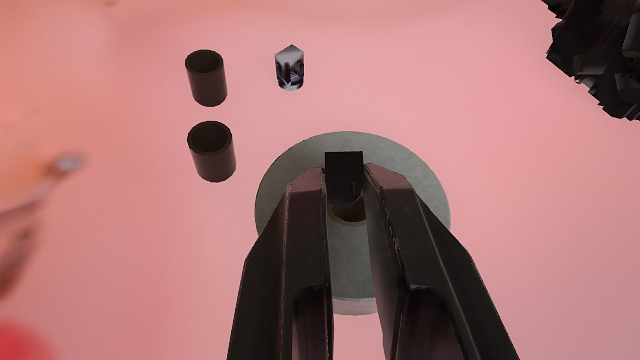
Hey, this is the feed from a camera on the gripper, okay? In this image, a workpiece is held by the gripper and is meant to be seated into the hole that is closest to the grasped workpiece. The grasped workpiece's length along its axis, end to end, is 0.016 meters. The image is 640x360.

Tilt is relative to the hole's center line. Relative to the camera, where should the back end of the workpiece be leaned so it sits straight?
Away from the camera

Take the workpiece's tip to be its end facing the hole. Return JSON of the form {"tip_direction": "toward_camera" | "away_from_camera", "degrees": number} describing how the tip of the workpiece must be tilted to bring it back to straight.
{"tip_direction": "toward_camera", "degrees": 7}

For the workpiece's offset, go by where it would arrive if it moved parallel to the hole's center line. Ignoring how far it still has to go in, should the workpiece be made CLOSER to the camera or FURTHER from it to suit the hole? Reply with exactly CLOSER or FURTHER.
FURTHER

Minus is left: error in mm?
-4 mm
